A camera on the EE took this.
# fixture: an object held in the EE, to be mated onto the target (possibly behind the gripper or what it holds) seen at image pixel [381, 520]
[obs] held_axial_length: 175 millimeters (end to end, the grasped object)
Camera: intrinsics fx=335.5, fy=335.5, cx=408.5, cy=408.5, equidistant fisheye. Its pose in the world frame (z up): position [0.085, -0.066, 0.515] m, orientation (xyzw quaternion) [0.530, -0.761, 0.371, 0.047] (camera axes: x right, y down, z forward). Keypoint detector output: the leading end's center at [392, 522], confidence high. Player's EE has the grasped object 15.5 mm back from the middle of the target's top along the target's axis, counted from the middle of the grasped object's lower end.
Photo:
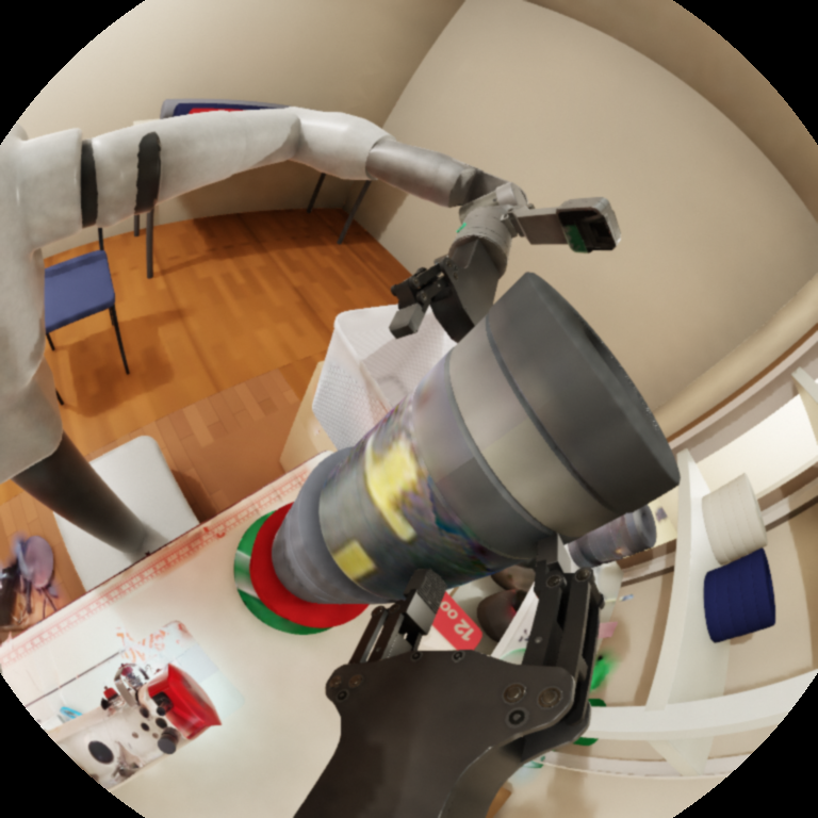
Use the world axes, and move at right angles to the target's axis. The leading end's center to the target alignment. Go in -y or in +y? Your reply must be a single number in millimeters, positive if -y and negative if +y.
1.1
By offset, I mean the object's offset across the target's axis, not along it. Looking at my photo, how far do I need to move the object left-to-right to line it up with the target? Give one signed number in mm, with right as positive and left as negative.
-1.9 mm
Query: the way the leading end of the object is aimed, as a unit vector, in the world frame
[-0.03, 0.18, -0.98]
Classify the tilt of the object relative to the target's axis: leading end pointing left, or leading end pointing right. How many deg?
Left, 8°
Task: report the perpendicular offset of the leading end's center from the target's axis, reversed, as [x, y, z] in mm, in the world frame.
[5.8, -1.1, 0.0]
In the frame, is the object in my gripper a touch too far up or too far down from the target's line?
down
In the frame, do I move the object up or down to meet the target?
up
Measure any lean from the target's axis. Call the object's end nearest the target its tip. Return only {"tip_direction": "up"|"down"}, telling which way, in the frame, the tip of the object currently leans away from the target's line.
{"tip_direction": "down"}
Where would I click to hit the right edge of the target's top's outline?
[451, 529]
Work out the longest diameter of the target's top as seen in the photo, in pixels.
165 px
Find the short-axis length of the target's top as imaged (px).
145 px
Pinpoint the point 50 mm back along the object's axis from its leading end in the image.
[437, 495]
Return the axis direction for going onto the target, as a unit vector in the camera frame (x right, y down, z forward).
[-0.47, 0.52, 0.72]
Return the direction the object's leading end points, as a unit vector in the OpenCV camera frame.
[-0.58, 0.56, 0.59]
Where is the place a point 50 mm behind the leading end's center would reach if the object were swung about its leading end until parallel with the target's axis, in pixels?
[428, 501]
